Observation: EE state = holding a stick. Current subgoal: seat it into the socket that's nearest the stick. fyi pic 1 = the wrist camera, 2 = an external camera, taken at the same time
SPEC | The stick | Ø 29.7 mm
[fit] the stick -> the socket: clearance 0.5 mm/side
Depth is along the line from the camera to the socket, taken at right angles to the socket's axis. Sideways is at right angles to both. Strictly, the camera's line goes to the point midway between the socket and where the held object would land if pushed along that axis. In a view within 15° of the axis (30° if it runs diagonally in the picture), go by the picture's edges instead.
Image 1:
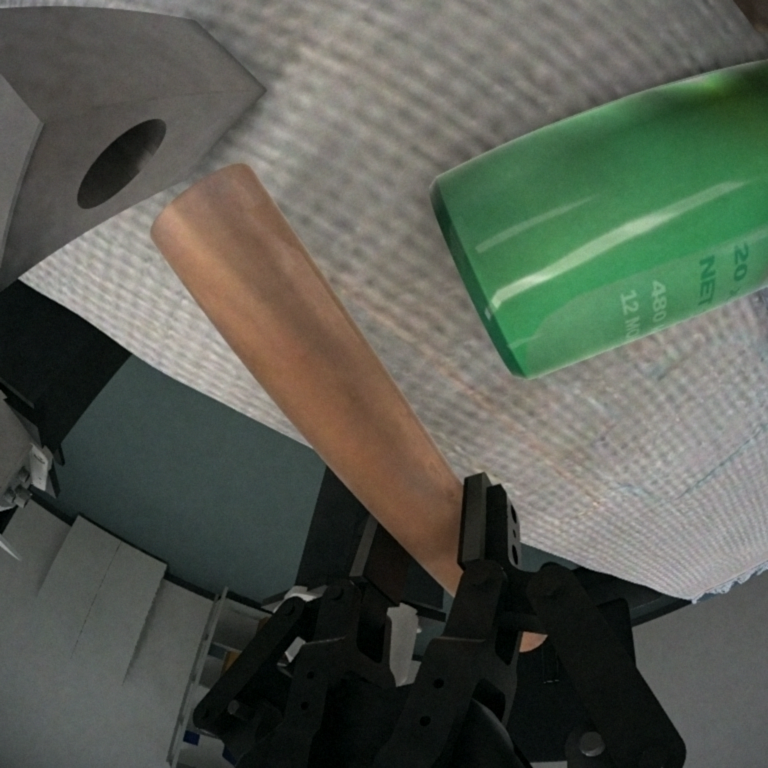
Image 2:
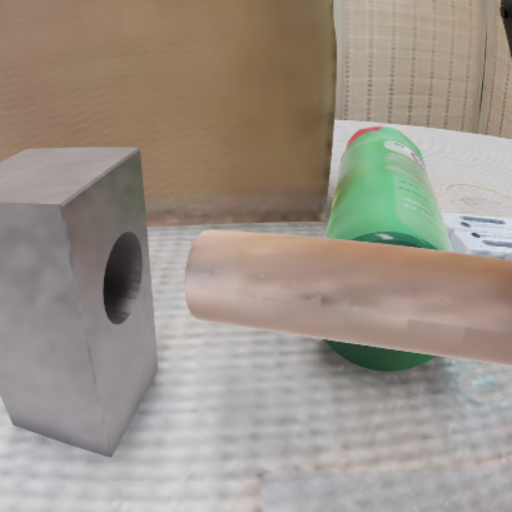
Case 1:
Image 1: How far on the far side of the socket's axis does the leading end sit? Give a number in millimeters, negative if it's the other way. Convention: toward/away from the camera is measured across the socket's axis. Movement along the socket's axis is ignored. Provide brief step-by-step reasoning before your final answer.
Image 1: leading end at [196, 197], socket at [122, 164]
Image 2: leading end at [201, 274], socket at [124, 278]
Let g be the gap along the axis, d the offset away from image 1's camera, and s the offset downward in image 1
s ≈ -7.8 mm
In image 1 it looks 19.3 mm out along the axis: 0.92 g + 0.38 d + 0.01 s = 19.3
In image 2 it looks -4.7 mm across the axis (down is positive): 1.0 d - 0.02 s = -4.7
Solving: g = 23.1 mm, d = -4.9 mm
Answer: -4.9
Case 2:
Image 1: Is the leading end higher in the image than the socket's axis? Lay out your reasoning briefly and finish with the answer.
Leading end at [196, 197], socket at [122, 164]
Gap along the axis ≈ 23.1 mm
Pushed straight in, it lands at [139, 137]
Its miss has a component of 31.3 px up in the image
Scale that way ≈ 4.03 px/mm
Offset = 31.3 / 4.03 = 7.8 mm
Answer: yes
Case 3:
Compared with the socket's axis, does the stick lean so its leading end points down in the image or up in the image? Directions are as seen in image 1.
up
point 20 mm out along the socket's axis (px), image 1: [169, 213]
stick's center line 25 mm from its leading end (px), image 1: [252, 277]
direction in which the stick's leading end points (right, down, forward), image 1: [-0.51, -0.75, -0.42]
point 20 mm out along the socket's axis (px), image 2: [184, 286]
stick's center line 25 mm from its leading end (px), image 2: [276, 282]
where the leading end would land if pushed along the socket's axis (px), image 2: [135, 265]
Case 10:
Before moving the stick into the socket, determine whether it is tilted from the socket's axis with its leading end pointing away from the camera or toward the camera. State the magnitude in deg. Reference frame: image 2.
9 degrees away
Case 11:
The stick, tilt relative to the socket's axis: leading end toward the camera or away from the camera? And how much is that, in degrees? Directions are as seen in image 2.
9 degrees away
